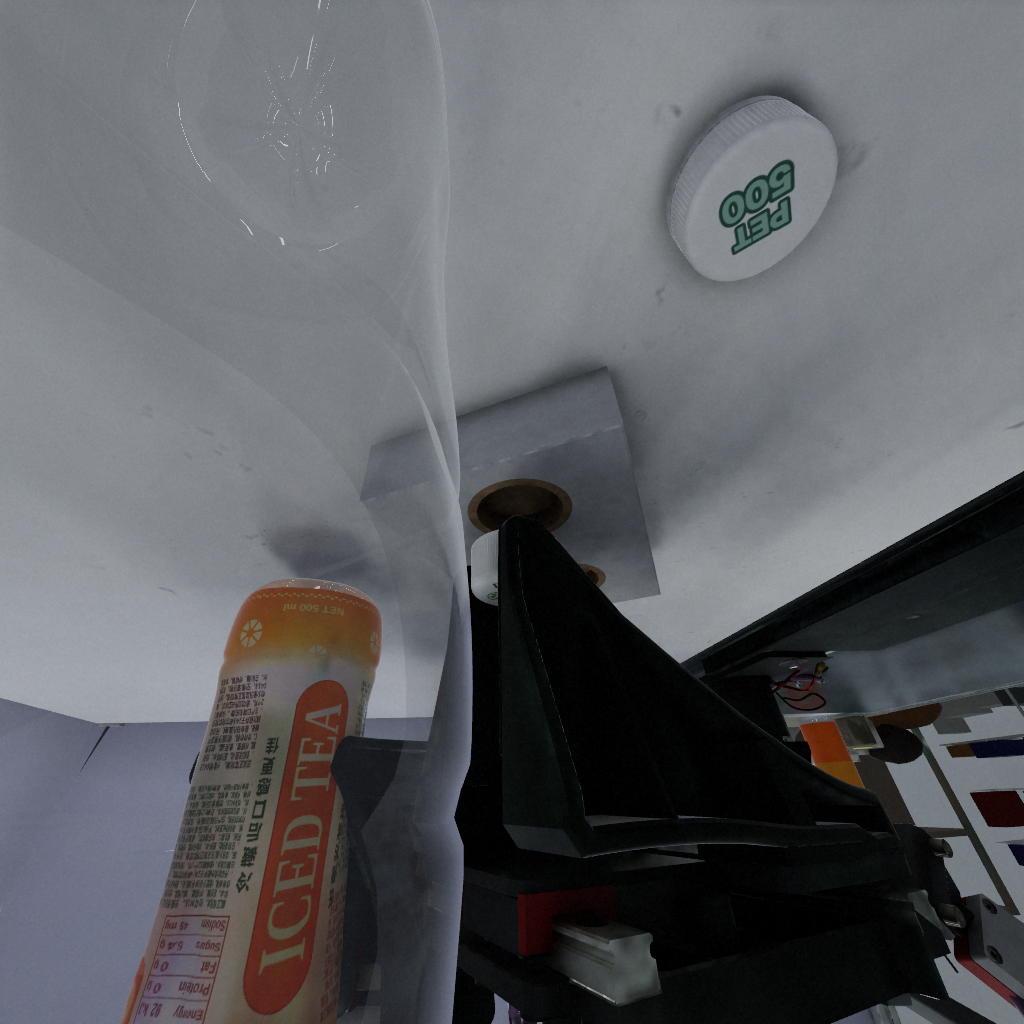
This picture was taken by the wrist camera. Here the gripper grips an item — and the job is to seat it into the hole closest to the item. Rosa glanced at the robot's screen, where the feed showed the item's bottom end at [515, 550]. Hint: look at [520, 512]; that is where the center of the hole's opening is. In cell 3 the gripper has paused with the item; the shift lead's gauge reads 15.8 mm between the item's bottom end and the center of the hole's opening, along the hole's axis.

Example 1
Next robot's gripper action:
Move the item 2.3 mm to the right. Then slide it straight in.
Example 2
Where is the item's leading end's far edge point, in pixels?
[517, 569]
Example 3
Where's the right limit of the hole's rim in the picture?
[563, 509]
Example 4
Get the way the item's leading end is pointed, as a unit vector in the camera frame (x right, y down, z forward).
[-0.03, -0.83, 0.55]
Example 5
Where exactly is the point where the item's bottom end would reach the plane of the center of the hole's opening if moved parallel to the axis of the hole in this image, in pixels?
[513, 512]
